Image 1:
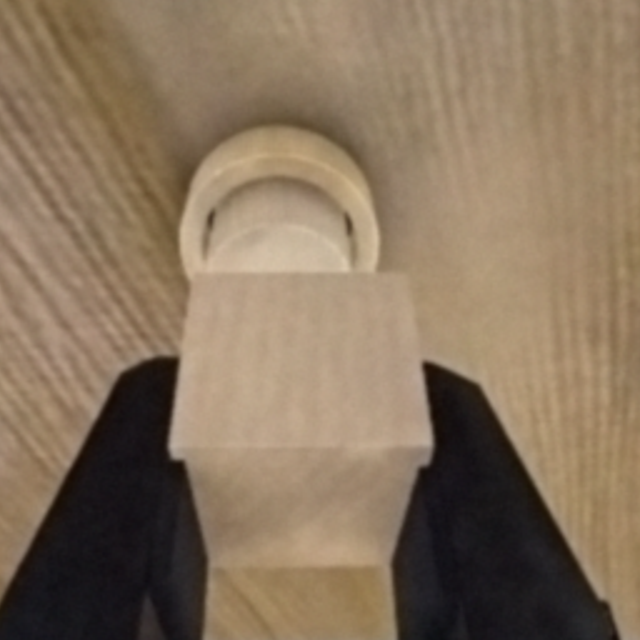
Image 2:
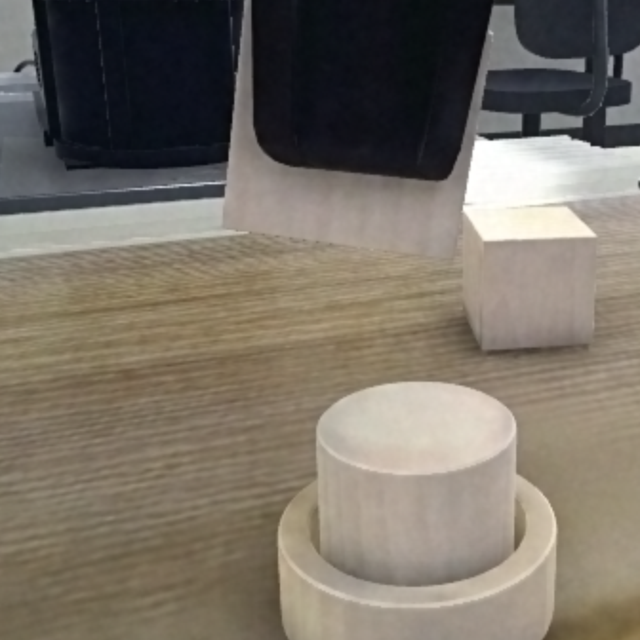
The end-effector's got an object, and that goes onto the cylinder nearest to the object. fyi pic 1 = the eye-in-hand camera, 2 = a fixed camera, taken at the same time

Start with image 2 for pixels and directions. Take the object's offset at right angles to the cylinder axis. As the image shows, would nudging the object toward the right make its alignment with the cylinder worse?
No
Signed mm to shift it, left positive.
-10 mm
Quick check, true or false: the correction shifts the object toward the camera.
True
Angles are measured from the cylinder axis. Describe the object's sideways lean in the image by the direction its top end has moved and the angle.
Right, 9°
